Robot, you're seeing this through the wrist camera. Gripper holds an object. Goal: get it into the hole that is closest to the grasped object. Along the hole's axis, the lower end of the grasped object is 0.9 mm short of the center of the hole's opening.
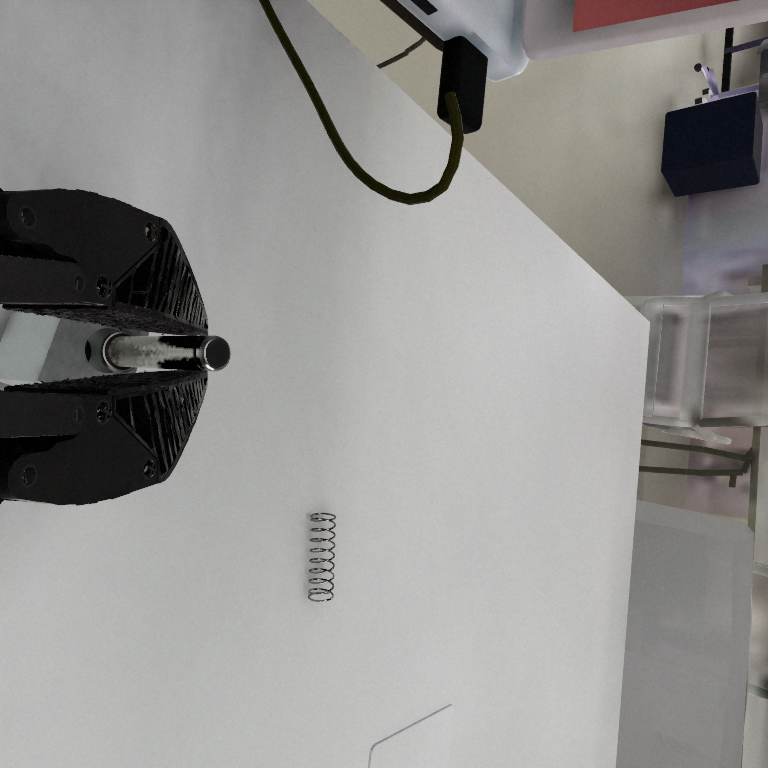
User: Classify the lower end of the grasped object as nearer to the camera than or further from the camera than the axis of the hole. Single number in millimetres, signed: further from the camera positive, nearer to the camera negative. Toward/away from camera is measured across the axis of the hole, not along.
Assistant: 3.7

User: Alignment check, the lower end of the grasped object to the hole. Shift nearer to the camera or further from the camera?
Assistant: nearer

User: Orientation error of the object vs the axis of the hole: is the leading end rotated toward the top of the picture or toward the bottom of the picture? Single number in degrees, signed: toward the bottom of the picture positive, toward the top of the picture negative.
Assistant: -1

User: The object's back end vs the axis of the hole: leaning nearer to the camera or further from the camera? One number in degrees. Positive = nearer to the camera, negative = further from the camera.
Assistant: -1
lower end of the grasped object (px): (119, 351)
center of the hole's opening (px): (107, 350)
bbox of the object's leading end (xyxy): [98, 330, 139, 372]
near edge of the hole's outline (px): (84, 350)
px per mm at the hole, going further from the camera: 2.8
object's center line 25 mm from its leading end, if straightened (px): (157, 351)
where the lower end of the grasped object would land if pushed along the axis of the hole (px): (118, 351)
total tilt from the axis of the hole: 1°
